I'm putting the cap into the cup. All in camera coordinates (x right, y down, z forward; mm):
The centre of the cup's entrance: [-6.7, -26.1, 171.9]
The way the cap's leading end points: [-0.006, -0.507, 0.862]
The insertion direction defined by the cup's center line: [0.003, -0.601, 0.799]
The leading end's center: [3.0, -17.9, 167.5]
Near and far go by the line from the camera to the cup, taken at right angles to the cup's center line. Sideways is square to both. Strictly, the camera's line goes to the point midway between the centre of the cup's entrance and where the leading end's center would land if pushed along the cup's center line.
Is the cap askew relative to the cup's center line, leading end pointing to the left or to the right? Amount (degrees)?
0.3° left
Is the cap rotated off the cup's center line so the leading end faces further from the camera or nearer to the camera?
further
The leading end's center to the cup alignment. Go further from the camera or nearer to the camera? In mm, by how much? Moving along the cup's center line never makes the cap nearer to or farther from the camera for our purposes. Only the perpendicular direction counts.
4 mm nearer
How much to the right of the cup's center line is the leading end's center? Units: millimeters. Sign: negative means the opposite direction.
+10
